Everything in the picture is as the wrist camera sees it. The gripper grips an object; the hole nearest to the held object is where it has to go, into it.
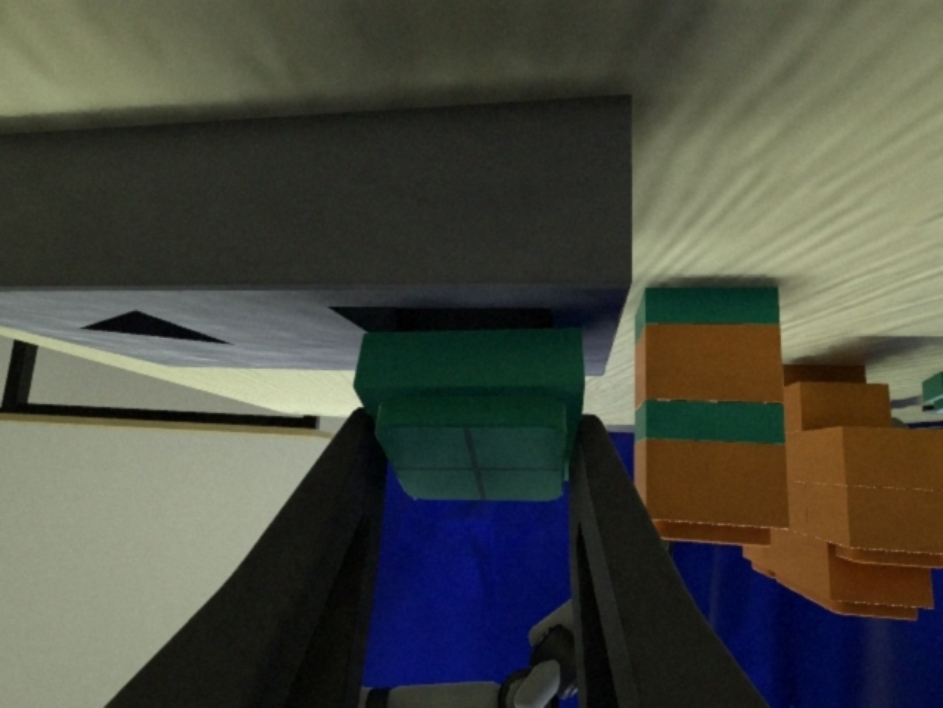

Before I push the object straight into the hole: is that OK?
No. Swing the object's rear end 25° further from the camera, pivoting on its leading end. Roll it 2° anticlockwise, as seen from its rear end. Move the object 4 mm to the left. Then guide it straight in.
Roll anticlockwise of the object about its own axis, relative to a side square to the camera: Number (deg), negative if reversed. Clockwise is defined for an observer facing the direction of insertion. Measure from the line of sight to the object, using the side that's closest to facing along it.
7
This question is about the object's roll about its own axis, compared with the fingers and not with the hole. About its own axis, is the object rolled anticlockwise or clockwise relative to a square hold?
anticlockwise
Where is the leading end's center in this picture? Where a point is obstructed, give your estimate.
(480, 388)
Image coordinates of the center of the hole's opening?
(457, 332)
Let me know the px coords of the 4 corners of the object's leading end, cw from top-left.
(363, 332), (581, 327), (574, 433), (406, 433)
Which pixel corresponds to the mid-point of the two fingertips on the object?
(476, 429)
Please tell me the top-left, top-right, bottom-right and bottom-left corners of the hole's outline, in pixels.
(326, 306), (550, 306), (558, 351), (394, 349)
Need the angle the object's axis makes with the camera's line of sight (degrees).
58°
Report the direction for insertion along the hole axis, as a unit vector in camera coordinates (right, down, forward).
[0.05, -0.98, 0.18]
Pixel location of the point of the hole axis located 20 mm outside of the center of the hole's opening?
(450, 453)
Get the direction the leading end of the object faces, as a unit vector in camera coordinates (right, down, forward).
[0.06, -0.81, 0.58]
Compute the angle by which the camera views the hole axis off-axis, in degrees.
78°
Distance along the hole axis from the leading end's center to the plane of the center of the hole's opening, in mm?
9 mm
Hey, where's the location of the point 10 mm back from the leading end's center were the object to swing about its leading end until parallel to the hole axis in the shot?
(477, 449)
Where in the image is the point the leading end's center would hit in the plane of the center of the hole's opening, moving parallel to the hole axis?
(483, 334)
